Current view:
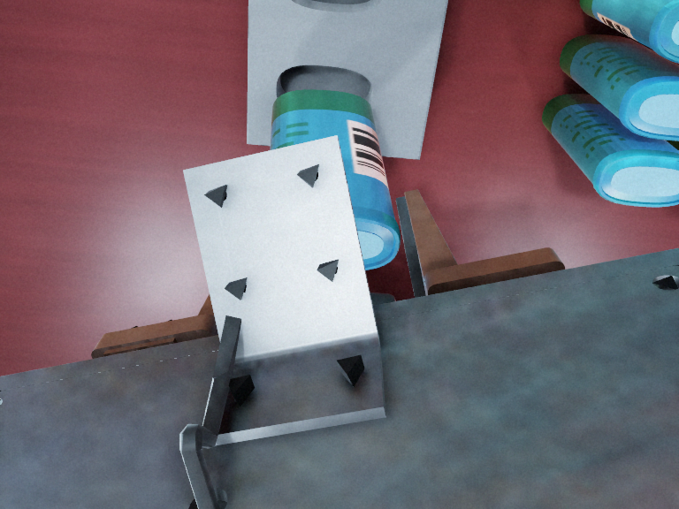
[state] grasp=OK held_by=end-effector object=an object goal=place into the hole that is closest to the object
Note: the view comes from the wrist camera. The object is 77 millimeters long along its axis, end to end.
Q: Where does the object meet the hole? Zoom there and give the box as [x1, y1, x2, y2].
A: [220, 0, 410, 190]
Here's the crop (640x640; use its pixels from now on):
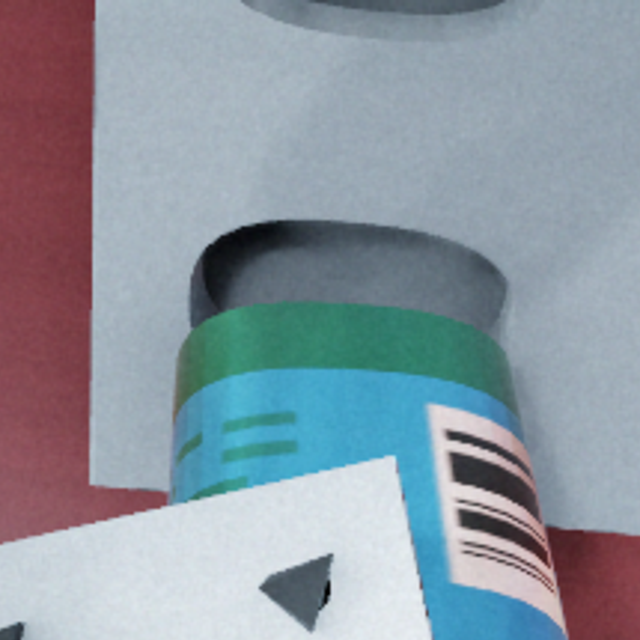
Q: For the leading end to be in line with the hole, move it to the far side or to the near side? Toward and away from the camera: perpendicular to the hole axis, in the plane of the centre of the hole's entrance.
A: Near side
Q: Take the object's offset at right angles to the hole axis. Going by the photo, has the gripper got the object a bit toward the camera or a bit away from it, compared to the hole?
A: A bit away from the camera, 2.7 mm.
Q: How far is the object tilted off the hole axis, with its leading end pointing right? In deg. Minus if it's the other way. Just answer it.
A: -5
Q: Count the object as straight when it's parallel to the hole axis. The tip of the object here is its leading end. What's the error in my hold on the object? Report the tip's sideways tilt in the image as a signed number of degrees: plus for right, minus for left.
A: -5°
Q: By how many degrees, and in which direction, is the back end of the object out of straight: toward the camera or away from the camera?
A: 9°, away from the camera
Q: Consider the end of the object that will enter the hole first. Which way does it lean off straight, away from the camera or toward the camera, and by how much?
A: Toward the camera, 9°
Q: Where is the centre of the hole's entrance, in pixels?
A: (351, 313)
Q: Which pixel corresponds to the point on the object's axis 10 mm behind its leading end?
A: (348, 432)
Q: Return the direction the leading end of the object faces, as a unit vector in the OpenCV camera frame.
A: [-0.06, -0.67, 0.74]
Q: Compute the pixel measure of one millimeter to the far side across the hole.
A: 8.1
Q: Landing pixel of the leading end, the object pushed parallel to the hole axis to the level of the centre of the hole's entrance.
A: (350, 335)
